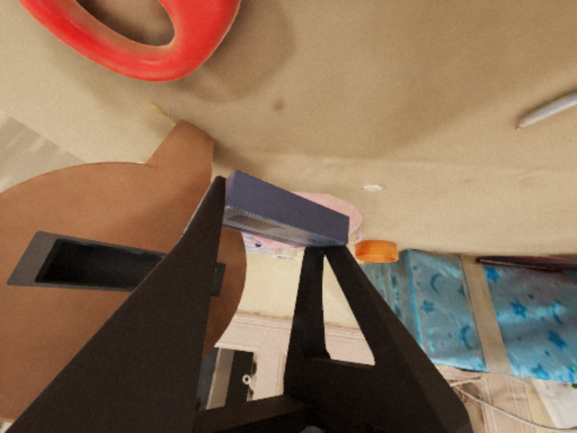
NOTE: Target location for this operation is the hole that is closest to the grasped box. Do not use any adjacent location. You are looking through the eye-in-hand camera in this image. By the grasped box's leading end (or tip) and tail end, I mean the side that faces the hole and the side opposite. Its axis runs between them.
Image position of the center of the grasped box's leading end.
(259, 224)
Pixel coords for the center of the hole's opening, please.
(148, 271)
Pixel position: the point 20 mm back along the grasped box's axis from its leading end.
(277, 217)
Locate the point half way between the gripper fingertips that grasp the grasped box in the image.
(275, 208)
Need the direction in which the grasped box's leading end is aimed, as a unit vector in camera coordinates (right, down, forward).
[-0.53, 0.18, 0.83]
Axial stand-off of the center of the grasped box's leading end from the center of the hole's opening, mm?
Unclear when looking along the axis: about 9 to 20 mm. A side view would settle it.
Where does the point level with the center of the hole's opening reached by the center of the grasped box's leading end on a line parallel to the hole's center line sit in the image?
(242, 228)
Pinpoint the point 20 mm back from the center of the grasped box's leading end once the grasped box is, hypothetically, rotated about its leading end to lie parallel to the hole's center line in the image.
(285, 217)
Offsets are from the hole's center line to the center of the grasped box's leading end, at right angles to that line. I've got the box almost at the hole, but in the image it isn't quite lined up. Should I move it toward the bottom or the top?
bottom
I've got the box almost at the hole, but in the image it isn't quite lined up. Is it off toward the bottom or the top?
top
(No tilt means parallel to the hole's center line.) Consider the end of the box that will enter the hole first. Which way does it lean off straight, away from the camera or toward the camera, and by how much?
Away from the camera, 12.3°
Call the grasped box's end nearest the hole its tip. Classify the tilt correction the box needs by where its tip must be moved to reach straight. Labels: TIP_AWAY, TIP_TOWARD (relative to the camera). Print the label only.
TIP_TOWARD
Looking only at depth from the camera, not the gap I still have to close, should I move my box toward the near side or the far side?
Toward the near side.
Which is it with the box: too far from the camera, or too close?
Too far from the camera, 45 mm.
